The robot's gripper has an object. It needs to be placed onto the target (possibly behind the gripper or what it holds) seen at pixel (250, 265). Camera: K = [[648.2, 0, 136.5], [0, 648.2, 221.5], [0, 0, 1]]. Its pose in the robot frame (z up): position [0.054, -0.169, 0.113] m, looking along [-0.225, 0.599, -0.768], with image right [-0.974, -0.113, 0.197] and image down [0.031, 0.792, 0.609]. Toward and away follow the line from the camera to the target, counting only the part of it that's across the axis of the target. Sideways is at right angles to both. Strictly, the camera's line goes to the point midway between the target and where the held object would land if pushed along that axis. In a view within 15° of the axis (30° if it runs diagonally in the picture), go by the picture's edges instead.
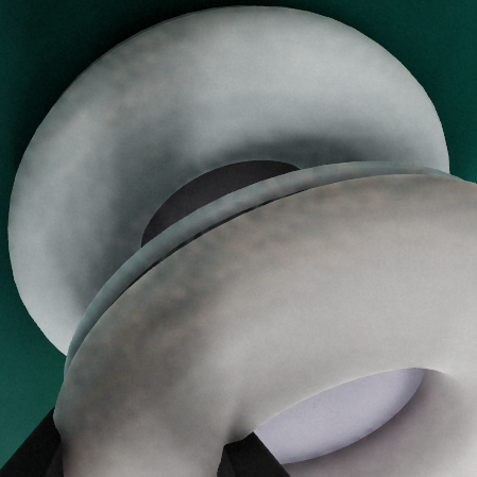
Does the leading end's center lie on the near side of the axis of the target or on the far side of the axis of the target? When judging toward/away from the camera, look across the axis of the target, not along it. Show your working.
Leading end at [293, 352], target at [250, 265]
Gap along the axis ≈ 18.1 mm
Pushed straight on, it lands at [260, 287]
Its miss has a component of 24.5 px to the far side
Scale that way ≈ 3.21 px/mm
Offset = 24.5 / 3.21 = 7.6 mm
Answer: far side

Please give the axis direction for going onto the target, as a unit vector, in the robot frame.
[0.00, 0.00, -1.00]

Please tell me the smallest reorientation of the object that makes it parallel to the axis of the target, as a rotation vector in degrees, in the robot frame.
[0, -1, 0]

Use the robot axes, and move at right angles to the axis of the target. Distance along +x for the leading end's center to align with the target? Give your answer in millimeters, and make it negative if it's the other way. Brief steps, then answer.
Move right ≈ 0.1 mm, along [-0.85, -0.53, 0.00]
Move to the far side ≈ -7.6 mm, along [-0.53, 0.85, 0.00]
x: 0.1 × -0.85 + -7.6 × -0.53 = 3.9 mm
Answer: 3.9

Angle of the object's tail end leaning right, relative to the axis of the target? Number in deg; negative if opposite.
-1

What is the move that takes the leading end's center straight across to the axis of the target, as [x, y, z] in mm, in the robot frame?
[3.9, -6.5, 0.0]

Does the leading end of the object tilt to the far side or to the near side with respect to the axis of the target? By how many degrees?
0°

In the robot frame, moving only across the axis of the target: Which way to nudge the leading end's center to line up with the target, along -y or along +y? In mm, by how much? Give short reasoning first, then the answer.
Move right ≈ 0.1 mm, along [-0.85, -0.53, 0.00]
Move to the far side ≈ -7.6 mm, along [-0.53, 0.85, 0.00]
y: 0.1 × -0.53 + -7.6 × 0.85 = -6.5 mm
Answer: -y, 6.5 mm

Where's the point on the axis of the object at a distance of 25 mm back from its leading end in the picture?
[349, 470]

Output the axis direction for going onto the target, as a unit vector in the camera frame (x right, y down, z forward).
[-0.20, -0.61, 0.77]

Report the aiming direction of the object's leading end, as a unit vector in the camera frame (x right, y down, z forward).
[-0.19, -0.62, 0.77]

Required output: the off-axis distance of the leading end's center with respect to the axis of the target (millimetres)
7.6 mm
